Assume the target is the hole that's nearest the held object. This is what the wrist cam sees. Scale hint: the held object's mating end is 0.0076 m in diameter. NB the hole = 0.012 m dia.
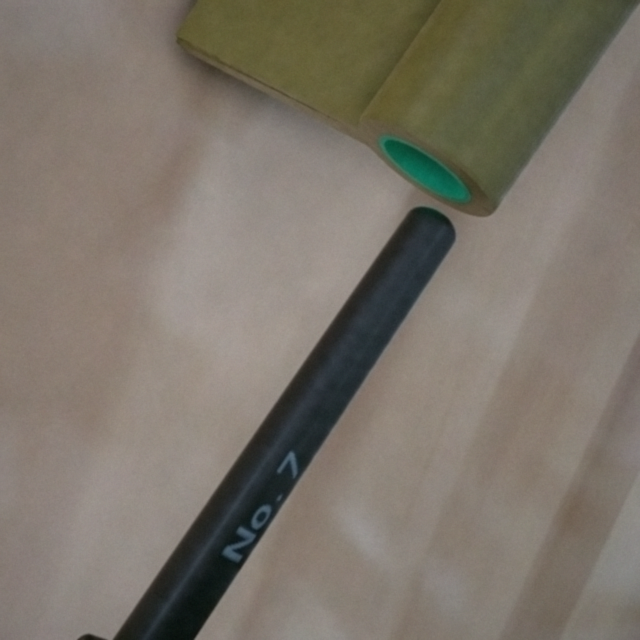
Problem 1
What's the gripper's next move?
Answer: Tilt the held object's rear end 8 degrees further from the camera, pivoting on its leading end. Move the held object 5 mm to the left. Then push it straight in.
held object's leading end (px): (439, 214)
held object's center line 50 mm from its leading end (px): (209, 557)
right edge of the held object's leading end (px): (462, 229)
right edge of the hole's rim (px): (464, 197)
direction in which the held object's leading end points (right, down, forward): [0.56, -0.82, 0.14]
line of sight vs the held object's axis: 69 degrees
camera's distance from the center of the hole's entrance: 9.0 cm
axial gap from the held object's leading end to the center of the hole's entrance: 3 mm
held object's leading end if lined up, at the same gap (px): (409, 191)
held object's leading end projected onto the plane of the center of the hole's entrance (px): (454, 194)
